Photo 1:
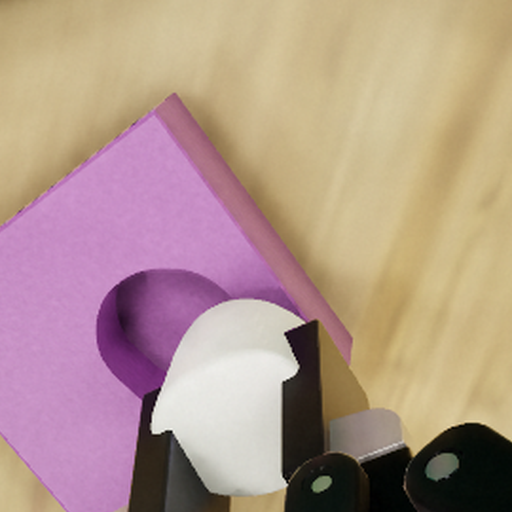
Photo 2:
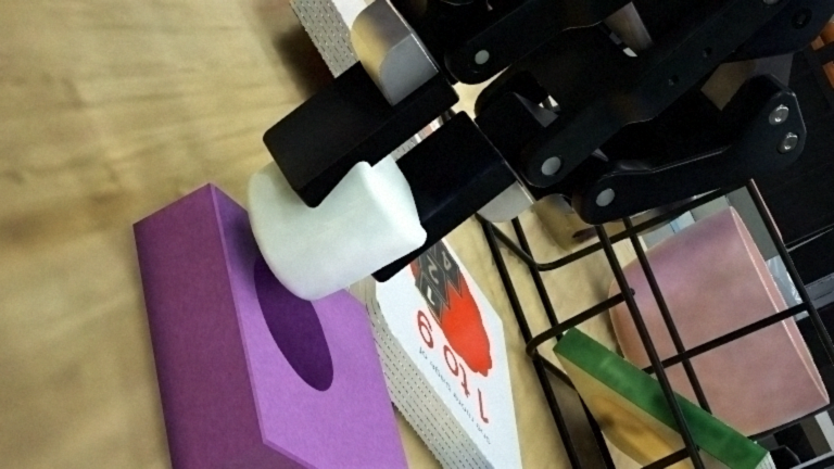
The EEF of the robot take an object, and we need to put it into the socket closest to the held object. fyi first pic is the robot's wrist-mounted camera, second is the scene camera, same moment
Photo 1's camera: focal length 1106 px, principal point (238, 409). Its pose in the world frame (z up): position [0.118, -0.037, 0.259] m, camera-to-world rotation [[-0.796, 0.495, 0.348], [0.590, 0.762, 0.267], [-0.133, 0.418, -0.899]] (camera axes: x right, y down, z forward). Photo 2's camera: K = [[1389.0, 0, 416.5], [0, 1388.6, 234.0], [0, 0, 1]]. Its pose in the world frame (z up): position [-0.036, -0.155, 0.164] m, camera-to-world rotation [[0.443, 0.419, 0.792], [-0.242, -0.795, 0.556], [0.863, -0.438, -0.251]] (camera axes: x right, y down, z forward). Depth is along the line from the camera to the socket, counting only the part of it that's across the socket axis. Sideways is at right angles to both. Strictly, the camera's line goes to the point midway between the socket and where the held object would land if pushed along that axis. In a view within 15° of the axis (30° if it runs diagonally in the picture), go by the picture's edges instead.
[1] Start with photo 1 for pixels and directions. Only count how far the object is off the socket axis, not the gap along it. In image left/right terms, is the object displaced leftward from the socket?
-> No

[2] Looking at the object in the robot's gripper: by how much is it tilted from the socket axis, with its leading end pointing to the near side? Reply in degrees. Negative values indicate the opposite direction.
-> 1
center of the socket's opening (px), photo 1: (175, 340)
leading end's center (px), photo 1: (258, 362)
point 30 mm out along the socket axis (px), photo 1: (143, 402)
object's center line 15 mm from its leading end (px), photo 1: (248, 394)
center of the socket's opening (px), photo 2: (293, 322)
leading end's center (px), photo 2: (275, 242)
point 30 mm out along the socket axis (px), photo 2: (413, 261)
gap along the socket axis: 6.1 mm
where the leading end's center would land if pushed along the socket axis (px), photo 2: (251, 255)
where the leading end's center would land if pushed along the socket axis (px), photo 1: (262, 350)
